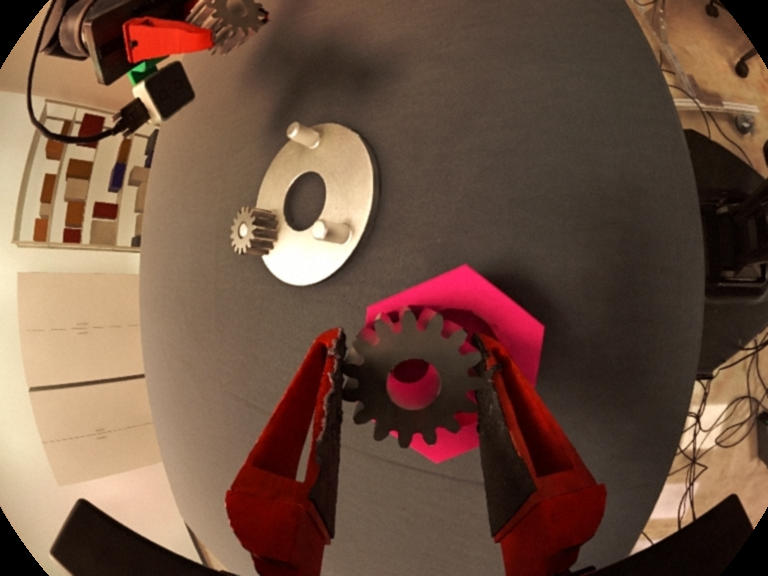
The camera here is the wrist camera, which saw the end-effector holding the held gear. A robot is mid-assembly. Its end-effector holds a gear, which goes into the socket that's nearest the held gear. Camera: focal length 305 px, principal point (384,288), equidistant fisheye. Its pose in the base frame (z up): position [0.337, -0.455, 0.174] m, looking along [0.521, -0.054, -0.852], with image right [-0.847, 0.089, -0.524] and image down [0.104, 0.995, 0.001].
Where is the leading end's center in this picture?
(408,363)
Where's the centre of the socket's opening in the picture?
(453,370)
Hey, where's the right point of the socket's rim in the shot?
(513,368)
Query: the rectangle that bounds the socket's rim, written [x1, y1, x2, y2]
[391, 308, 512, 428]
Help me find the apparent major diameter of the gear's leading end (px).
115 px
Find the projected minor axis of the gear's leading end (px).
110 px
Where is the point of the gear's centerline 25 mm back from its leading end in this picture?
(413,384)
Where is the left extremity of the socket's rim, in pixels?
(390,371)
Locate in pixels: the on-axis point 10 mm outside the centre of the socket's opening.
(457,377)
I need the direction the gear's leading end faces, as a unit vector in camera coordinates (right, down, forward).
[0.02, 0.01, 1.00]
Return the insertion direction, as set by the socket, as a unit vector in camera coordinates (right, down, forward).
[0.08, 0.05, 1.00]
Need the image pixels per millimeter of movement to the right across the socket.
2.6
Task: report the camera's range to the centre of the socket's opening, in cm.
11.6 cm
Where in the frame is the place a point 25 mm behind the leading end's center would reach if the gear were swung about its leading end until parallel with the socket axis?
(408,380)
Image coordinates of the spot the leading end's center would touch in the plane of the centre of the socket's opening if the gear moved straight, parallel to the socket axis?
(408,362)
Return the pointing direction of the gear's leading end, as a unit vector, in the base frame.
[0.50, -0.05, -0.86]
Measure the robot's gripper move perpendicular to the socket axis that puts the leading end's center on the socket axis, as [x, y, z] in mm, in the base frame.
[-14.6, 4.8, -7.5]
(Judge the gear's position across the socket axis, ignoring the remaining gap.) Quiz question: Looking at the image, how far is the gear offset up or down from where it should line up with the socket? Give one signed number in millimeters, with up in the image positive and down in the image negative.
+3.4 mm
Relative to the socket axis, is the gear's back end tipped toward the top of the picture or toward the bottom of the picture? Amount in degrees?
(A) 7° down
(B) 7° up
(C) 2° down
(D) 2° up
C
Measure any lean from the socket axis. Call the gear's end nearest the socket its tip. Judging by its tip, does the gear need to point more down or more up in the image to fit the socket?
down
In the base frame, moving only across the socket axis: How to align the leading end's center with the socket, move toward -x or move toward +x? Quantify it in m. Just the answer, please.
-x, 0.0146 m
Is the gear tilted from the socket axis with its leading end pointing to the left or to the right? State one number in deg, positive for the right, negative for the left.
-3
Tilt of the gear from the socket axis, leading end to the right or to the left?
left
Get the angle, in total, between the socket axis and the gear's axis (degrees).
4°
